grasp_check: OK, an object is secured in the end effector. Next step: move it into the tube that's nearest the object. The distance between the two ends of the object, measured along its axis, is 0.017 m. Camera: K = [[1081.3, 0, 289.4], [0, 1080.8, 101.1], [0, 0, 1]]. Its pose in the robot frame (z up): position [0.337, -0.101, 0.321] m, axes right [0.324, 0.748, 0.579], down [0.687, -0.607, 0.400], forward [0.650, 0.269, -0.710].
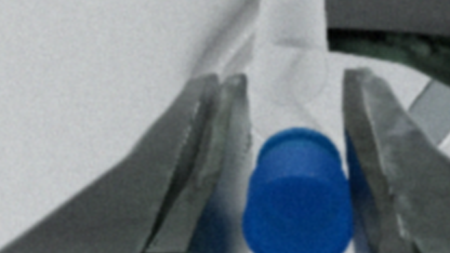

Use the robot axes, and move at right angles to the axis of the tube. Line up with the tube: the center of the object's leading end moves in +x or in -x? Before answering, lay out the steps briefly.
Move right ≈ -1.6 mm, along [0.34, 0.73, 0.59]
Move away from the camera ≈ -2.0 mm, along [0.87, -0.48, 0.10]
x: -1.6 × 0.34 + -2.0 × 0.87 = -2.3 mm
Answer: -x
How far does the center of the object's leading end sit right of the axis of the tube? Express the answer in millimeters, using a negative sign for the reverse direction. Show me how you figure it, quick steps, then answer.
Leading end at [299, 161], tube at [289, 71]
Gap along the axis ≈ 28.7 mm
Pushed straight in, it lands at [300, 83]
Its miss has a component of 10.7 px right
Scale that way ≈ 6.54 px/mm
Offset = 10.7 / 6.54 = 1.6 mm
Answer: 1.6
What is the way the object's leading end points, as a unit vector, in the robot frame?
[0.34, 0.49, -0.80]
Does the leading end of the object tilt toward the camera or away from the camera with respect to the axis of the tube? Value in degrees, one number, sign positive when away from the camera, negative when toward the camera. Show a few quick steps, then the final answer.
Leading end at [299, 161]
10 mm back along its center line: [298, 198]
If it were straight, that would be at [298, 196]
The difference has a component of 2.1 px away from the camera
At about 7.49 px/mm, that's 2.1 / 7.49 = 0.3 mm
Its tail end leans asin(0.3 / 10) = 2° that way, so its leading end points toward the camera
Answer: -2
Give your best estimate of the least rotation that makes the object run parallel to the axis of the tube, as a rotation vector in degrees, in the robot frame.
[-1, -1, -1]
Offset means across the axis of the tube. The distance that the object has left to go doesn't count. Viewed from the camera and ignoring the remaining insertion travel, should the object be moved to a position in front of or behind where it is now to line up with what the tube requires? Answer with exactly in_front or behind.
in_front
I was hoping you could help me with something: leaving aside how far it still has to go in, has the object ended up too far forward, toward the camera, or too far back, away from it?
back
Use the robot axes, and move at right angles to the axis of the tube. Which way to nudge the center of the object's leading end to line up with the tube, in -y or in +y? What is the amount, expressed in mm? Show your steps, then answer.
Move right ≈ -1.6 mm, along [0.34, 0.73, 0.59]
Move away from the camera ≈ -2.0 mm, along [0.87, -0.48, 0.10]
y: -1.6 × 0.73 + -2.0 × -0.48 = -0.2 mm
Answer: -y, 0.2 mm
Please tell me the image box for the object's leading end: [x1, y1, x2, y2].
[256, 122, 341, 199]
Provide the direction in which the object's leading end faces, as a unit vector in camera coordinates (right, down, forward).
[0.01, -0.39, 0.92]
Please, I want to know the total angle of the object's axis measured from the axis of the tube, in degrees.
2°
